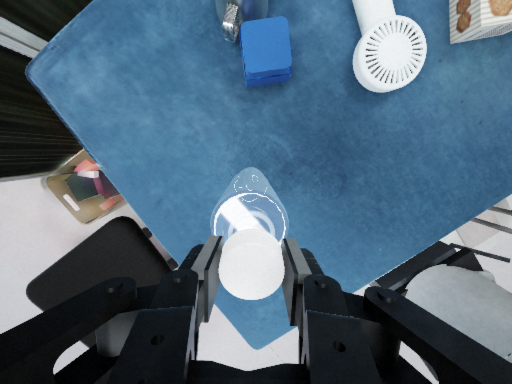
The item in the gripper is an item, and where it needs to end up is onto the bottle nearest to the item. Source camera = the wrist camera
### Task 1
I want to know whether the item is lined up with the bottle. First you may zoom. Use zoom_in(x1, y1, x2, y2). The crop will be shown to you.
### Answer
zoom_in(190, 180, 320, 310)
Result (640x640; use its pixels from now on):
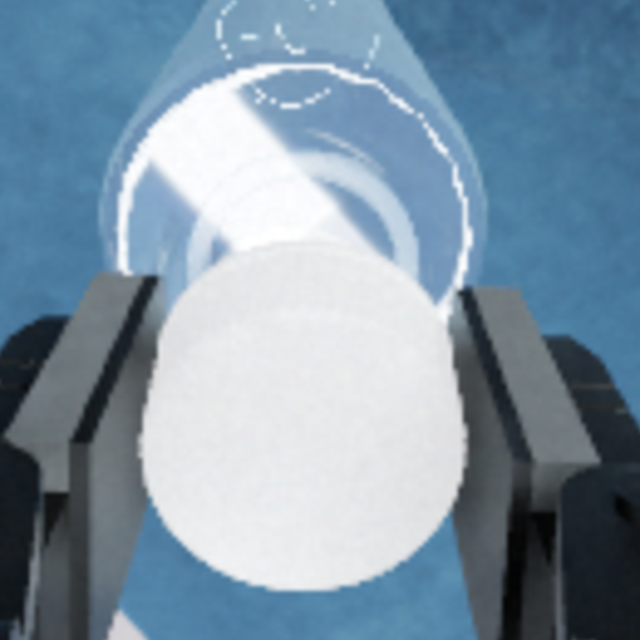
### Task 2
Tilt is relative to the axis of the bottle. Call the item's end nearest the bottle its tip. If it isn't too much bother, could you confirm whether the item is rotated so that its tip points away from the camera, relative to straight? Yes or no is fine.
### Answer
No
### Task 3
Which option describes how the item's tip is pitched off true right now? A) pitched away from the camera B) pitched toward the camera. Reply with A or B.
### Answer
B
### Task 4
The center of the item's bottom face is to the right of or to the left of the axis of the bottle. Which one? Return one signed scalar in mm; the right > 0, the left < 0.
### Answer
0
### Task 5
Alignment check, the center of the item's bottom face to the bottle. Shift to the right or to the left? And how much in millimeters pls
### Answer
0 mm
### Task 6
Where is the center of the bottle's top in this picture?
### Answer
(303, 269)
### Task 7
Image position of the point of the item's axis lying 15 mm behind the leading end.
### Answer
(303, 461)
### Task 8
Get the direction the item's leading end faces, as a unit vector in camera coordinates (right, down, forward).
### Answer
[-0.01, -0.27, 0.96]
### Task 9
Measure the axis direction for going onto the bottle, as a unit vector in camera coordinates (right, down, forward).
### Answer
[-0.01, -0.18, 0.98]
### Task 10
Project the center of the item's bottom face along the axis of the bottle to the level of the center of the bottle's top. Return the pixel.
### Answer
(305, 269)
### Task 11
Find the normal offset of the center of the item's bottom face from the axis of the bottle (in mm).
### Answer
0 mm
